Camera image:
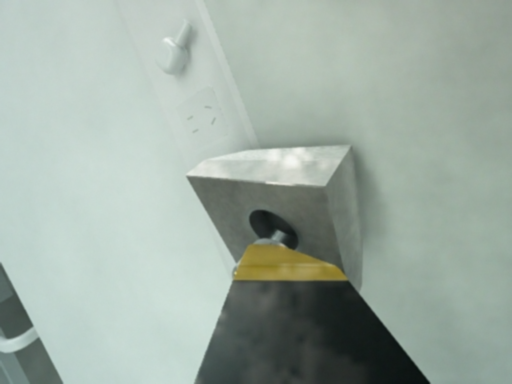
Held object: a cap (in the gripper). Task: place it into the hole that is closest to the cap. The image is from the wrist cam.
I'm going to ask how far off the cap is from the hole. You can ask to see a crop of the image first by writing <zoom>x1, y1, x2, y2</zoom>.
<zoom>240, 170, 390, 320</zoom>
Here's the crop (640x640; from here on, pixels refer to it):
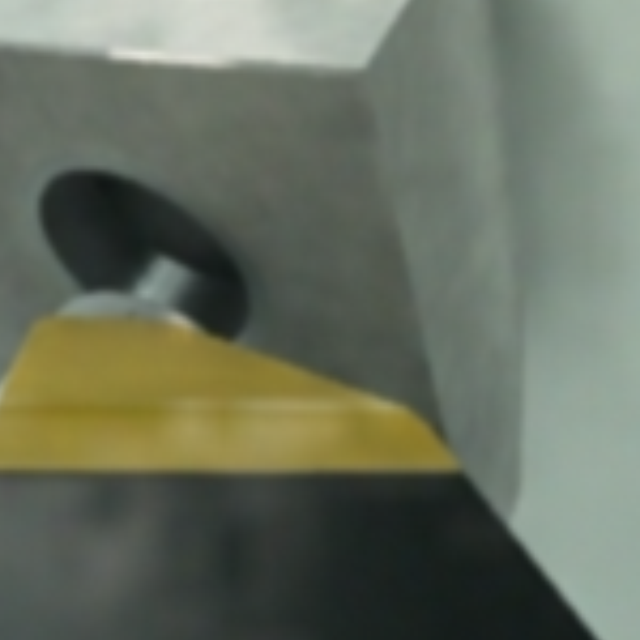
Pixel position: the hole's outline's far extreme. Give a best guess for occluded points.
(109, 310)
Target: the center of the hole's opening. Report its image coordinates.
(139, 261)
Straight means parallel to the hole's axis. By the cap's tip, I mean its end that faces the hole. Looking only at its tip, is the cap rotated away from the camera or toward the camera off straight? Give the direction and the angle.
Away from the camera, 8.5°
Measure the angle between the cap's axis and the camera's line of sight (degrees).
55.1
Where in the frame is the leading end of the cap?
(154, 375)
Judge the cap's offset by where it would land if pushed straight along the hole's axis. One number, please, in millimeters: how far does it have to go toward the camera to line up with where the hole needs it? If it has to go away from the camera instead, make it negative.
+3.8 mm
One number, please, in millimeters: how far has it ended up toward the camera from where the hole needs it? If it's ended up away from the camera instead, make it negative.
-3.8 mm
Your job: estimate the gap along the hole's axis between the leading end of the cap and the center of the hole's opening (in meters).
0.0093
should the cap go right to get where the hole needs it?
no
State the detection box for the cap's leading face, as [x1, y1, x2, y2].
[56, 285, 262, 459]
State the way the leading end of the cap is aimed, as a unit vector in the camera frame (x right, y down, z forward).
[0.50, -0.51, 0.69]
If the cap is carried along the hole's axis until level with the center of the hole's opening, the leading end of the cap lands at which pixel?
(191, 318)
